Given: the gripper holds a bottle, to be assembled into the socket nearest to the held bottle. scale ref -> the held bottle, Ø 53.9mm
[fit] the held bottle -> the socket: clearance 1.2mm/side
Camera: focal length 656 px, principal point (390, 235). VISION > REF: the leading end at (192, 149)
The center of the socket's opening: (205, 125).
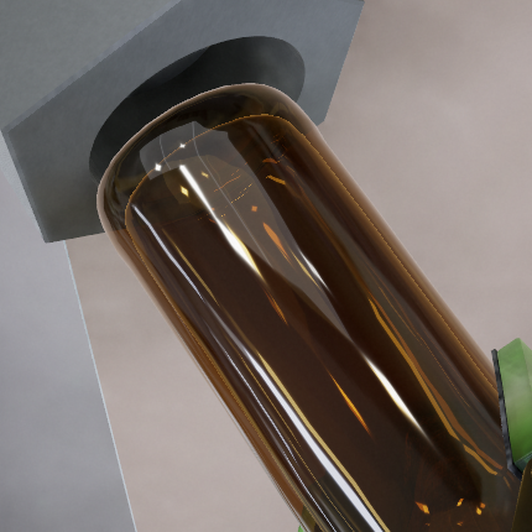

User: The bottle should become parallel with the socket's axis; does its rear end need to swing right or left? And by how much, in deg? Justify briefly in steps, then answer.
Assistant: Leading end at (192, 149)
50 mm back along its center line: (313, 318)
If it were straight, that would be at (309, 319)
The difference has a component of 3.4 px right
At about 4.5 px/mm, that's 3.4 / 4.5 = 0.8 mm
Its rear end leans asin(0.8 / 50) = 1° that way, so its leading end points left
Answer: Left, 1°

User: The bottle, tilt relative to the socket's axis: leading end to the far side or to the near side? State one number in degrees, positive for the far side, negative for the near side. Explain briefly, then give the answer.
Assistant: If it were straight, the bottle would be seen about 63° from end-on
It's seen about 65° from end-on
Its rear end leans 65 - 63 = 2° to the far side, so its leading end points to the near side
Answer: -2

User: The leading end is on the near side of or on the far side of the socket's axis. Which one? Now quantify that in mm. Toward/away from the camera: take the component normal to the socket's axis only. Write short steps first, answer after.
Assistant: Leading end at (192, 149), socket at (205, 125)
Gap along the axis ≈ 2.4 mm
Pushed straight in, it lands at (187, 142)
Its miss has a component of 4.9 px to the far side
Scale that way ≈ 2.05 px/mm
Offset = 4.9 / 2.05 = 2.4 mm
Answer: Far side, 2.4 mm

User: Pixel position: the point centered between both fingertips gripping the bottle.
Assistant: (436, 432)

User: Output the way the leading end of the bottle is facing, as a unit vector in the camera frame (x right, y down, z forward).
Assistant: [-0.59, -0.79, 0.16]
